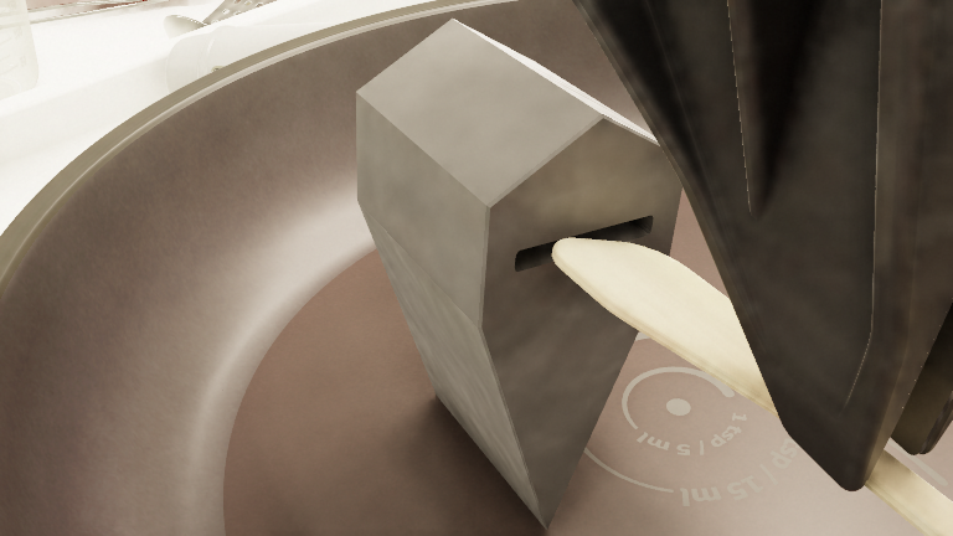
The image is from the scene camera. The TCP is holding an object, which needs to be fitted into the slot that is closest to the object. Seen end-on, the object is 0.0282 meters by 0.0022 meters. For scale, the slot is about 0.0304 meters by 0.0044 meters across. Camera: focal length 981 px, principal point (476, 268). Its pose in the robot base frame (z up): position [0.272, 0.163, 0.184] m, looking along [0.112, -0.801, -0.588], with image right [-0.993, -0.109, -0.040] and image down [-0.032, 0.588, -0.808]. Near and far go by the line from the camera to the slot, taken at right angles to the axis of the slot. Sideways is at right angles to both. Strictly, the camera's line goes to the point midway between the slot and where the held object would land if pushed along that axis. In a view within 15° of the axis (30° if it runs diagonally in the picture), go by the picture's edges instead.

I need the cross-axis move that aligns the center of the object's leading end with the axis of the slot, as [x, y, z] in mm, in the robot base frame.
[-0.4, -0.3, -1.9]
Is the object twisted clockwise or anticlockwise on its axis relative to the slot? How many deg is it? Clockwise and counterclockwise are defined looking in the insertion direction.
17° clockwise
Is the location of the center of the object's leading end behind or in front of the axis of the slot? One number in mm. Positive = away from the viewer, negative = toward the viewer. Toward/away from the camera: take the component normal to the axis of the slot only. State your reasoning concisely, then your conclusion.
Leading end at (596, 244), slot at (586, 242)
Gap along the axis ≈ 3.6 mm
Pushed straight in, it lands at (584, 234)
Its miss has a component of 6.6 px toward the viewer
Scale that way ≈ 3.71 px/mm
Offset = 6.6 / 3.71 = 1.8 mm
Answer: -1.8
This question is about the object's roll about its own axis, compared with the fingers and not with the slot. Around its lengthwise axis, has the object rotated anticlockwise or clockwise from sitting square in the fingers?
Clockwise
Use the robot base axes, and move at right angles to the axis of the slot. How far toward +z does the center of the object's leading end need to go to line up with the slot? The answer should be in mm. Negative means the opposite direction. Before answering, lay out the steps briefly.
Move toward the bottom of the picture ≈ 0.9 mm, along [0.61, 0.45, -0.66]
Move away from the viewer ≈ 1.8 mm, along [-0.53, -0.39, -0.75]
z: 0.9 × -0.66 + 1.8 × -0.75 = -1.9 mm
Answer: -1.9
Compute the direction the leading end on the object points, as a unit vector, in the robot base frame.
[0.57, -0.82, -0.03]
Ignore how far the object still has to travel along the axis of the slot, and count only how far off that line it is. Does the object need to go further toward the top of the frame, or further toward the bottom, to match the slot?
Further toward the bottom
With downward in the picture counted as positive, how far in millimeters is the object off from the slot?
-0.9 mm
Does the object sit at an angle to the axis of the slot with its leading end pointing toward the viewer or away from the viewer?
Away
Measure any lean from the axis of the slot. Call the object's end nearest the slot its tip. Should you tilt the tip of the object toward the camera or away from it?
toward
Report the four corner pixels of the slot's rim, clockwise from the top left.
(516, 251), (654, 214), (650, 234), (514, 272)
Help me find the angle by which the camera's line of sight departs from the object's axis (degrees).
46
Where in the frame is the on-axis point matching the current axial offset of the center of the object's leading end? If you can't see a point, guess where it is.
(598, 252)
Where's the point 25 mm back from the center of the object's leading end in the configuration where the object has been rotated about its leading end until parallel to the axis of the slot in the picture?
(690, 319)
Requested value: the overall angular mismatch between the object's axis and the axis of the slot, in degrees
3
